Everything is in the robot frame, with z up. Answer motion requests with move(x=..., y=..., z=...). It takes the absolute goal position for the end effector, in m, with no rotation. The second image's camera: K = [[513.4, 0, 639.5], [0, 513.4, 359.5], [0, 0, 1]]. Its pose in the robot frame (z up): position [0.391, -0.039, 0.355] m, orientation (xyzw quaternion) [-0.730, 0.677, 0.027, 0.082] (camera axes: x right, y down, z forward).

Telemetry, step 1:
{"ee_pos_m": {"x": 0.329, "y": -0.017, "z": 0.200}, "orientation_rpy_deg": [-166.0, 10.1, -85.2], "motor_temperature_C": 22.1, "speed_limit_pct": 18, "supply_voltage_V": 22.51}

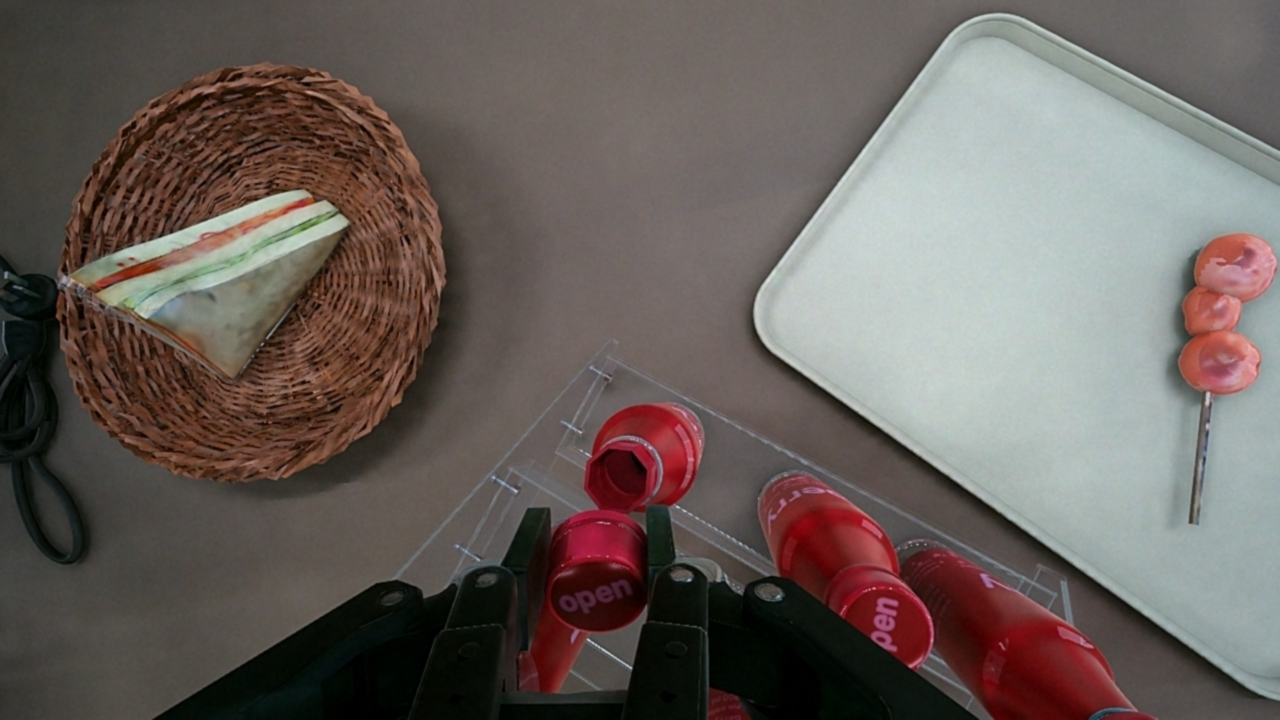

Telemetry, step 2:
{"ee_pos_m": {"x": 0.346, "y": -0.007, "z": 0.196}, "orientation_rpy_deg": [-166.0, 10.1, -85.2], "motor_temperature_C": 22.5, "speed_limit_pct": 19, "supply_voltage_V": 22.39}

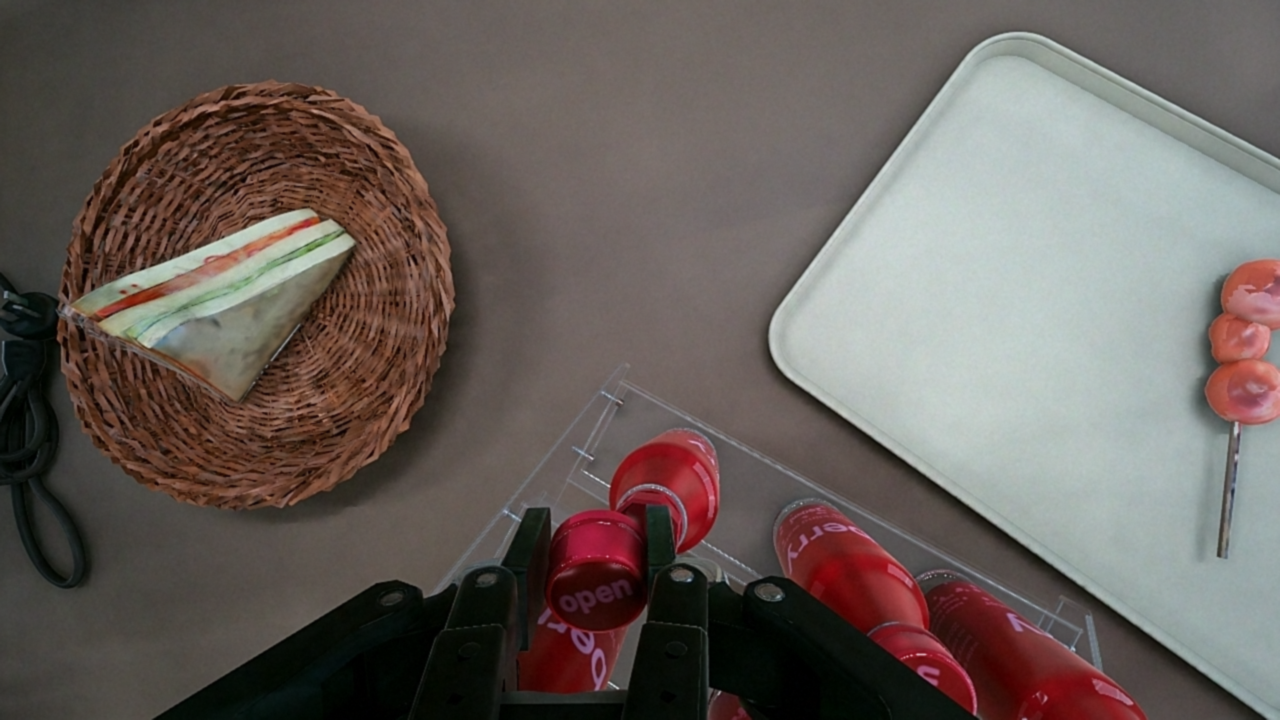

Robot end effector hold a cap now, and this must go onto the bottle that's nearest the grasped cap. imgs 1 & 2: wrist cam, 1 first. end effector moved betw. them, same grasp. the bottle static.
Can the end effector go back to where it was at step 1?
move(x=0.329, y=-0.017, z=0.200)

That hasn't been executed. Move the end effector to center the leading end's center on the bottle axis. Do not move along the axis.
move(x=0.348, y=-0.017, z=0.196)
